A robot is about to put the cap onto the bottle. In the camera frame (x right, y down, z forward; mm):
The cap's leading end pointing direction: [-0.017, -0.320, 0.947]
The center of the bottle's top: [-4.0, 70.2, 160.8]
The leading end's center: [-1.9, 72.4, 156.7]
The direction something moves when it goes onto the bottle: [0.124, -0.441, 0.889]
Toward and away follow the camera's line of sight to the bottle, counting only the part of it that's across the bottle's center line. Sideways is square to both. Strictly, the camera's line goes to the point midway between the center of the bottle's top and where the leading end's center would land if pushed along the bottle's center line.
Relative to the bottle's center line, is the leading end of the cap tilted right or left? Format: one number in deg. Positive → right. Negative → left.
-7.0
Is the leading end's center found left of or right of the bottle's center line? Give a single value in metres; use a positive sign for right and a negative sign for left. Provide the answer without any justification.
0.003
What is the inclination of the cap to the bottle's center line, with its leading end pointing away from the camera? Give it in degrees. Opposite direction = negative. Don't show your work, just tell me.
8.7
